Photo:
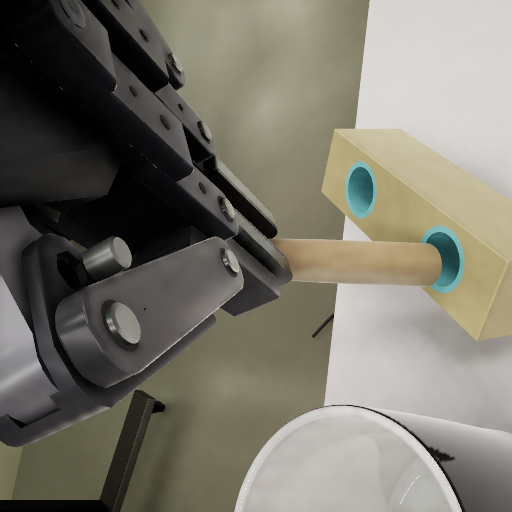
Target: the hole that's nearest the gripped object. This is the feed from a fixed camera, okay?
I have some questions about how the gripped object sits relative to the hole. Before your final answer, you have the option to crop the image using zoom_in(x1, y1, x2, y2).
zoom_in(280, 140, 500, 360)
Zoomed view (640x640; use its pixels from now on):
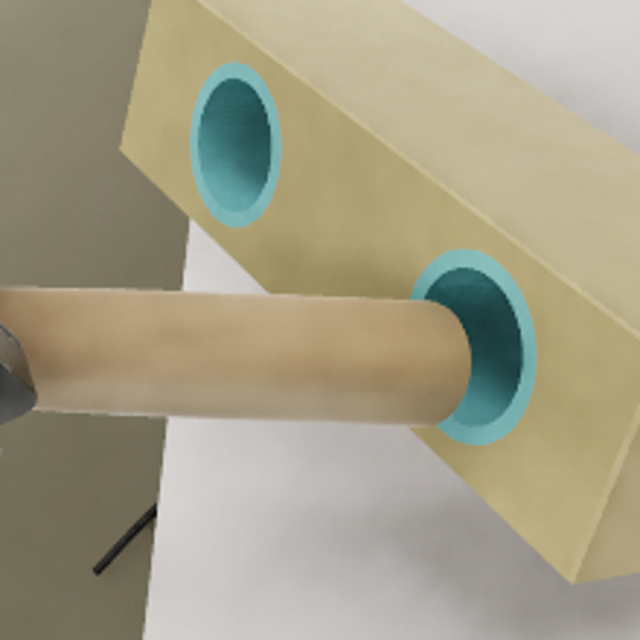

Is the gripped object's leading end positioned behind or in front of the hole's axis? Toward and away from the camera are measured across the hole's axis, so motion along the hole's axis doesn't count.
Behind

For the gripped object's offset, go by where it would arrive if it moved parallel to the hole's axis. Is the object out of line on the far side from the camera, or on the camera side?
On the far side from the camera, 1.2 mm.

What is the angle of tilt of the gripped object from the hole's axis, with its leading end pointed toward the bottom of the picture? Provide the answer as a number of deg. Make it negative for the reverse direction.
6

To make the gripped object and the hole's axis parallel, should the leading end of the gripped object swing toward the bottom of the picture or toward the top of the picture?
Up

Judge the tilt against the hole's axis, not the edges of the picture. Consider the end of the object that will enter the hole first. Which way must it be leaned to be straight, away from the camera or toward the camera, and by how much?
Toward the camera, 7°

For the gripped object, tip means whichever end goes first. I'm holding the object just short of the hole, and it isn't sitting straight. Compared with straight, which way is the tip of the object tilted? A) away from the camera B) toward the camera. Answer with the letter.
A
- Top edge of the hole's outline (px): [457, 267]
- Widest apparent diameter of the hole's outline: 160 px
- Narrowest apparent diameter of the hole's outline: 106 px
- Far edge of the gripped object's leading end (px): [378, 367]
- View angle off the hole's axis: 50 degrees
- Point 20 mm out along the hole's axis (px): [325, 362]
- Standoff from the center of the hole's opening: 5.6 mm
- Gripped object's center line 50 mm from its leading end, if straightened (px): [41, 405]
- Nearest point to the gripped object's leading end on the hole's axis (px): [428, 351]
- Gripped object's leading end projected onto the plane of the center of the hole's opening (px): [461, 359]
